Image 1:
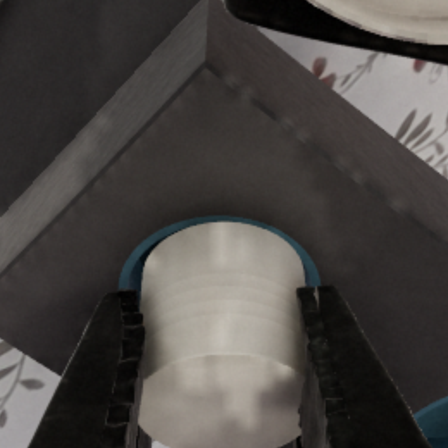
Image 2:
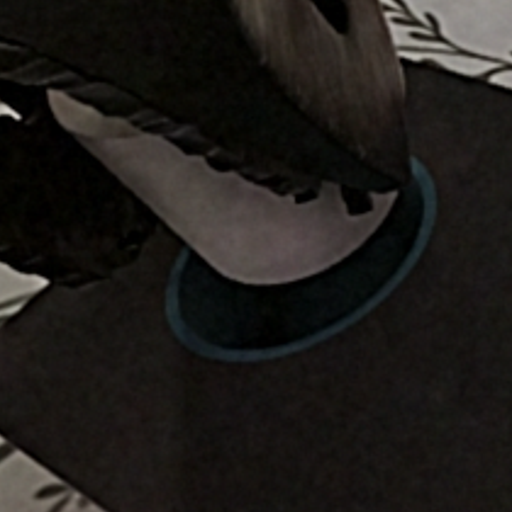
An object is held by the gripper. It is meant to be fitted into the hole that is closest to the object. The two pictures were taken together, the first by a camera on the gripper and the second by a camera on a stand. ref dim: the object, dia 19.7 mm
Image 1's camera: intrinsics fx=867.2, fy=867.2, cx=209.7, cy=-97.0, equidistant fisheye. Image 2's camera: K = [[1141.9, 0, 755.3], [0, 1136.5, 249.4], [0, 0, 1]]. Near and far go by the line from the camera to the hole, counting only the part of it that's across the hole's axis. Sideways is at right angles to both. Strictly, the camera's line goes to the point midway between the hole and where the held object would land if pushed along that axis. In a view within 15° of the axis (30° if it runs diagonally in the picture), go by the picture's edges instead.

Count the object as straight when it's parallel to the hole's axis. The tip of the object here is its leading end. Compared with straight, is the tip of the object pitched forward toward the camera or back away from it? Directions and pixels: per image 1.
The tip is pitched forward toward the camera.

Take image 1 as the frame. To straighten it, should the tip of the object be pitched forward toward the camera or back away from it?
The tip should be pitched back away from the camera.

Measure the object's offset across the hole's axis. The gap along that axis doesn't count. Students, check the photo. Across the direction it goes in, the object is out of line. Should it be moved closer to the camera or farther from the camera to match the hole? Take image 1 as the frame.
Farther

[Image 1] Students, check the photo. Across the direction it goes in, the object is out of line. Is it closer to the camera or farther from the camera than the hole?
Closer

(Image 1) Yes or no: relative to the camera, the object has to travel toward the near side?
No
